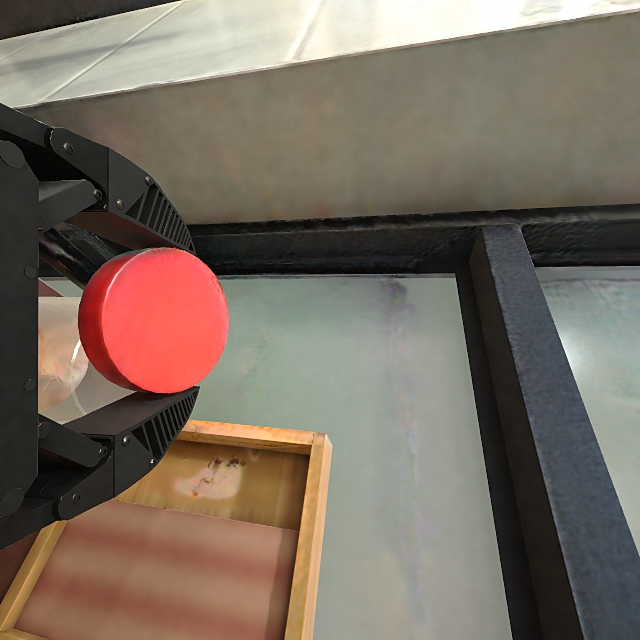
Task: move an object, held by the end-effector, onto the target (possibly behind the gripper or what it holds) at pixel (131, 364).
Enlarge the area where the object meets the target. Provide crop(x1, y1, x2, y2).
crop(0, 200, 390, 590)
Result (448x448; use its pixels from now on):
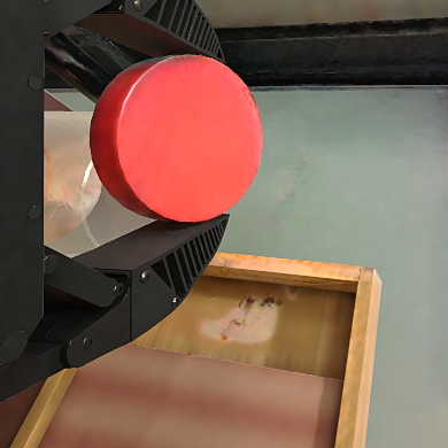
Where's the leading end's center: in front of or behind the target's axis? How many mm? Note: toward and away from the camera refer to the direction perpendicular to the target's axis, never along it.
in front, 3.5 mm
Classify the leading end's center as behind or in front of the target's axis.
in front
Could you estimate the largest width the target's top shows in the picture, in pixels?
146 px
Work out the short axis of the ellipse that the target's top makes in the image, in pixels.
113 px
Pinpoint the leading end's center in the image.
(181, 138)
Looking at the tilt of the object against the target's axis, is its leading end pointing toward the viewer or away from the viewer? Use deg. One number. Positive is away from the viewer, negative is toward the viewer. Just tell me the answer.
14
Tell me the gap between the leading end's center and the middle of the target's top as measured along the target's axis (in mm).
16.9 mm
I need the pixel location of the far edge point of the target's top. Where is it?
(197, 186)
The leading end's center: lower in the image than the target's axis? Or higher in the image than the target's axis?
higher
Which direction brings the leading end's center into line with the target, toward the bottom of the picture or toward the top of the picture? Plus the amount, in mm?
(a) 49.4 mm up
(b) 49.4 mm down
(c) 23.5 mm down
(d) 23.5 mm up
c
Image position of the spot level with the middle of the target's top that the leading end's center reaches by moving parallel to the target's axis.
(149, 137)
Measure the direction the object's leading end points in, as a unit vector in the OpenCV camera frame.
[-0.91, 0.01, 0.42]
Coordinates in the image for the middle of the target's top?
(150, 188)
